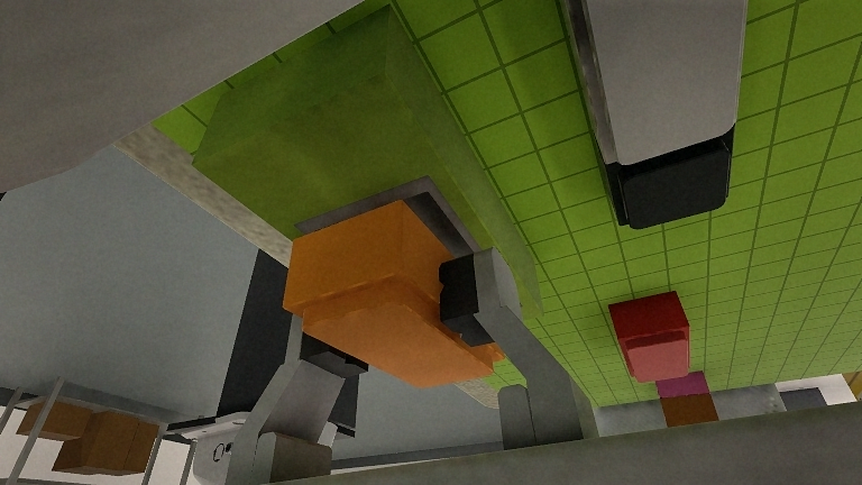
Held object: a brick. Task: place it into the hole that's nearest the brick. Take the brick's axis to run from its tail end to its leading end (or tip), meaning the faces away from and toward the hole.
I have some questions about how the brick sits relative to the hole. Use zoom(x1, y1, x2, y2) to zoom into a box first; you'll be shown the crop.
zoom(170, 30, 620, 480)
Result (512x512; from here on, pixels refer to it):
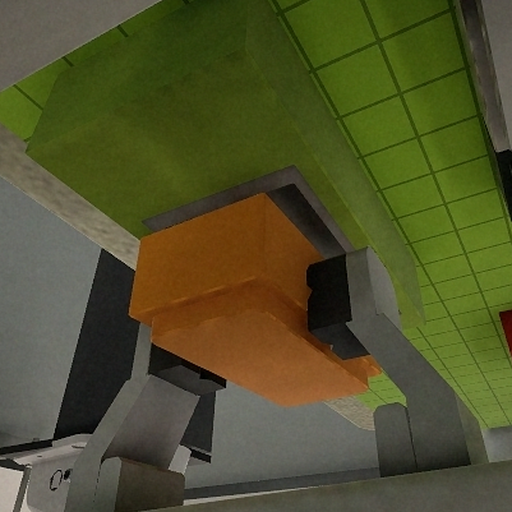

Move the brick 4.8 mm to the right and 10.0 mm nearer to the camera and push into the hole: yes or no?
No. That move goes the wrong way. Move the brick 4.8 mm to the right and 10.0 mm further from the camera. Then guide it straight in.

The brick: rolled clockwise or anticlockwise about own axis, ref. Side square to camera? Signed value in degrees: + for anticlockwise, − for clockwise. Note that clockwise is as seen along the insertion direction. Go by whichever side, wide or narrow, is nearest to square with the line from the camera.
28.9

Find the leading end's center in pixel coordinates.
x=273, y=279

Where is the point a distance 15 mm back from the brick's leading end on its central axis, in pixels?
x=274, y=334

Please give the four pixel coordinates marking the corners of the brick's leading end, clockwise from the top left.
x=140, y=237, x=264, y=190, x=373, y=311, x=279, y=335

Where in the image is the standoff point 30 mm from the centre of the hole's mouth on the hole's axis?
x=292, y=378

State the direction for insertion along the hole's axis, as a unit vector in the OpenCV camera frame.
[-0.02, -0.81, 0.58]

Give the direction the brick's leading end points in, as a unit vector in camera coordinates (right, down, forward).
[-0.04, -0.83, 0.56]

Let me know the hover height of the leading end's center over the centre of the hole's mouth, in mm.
7.6

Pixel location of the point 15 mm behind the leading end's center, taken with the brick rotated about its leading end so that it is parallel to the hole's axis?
x=273, y=333

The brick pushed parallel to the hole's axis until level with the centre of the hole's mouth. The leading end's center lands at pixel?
x=273, y=255
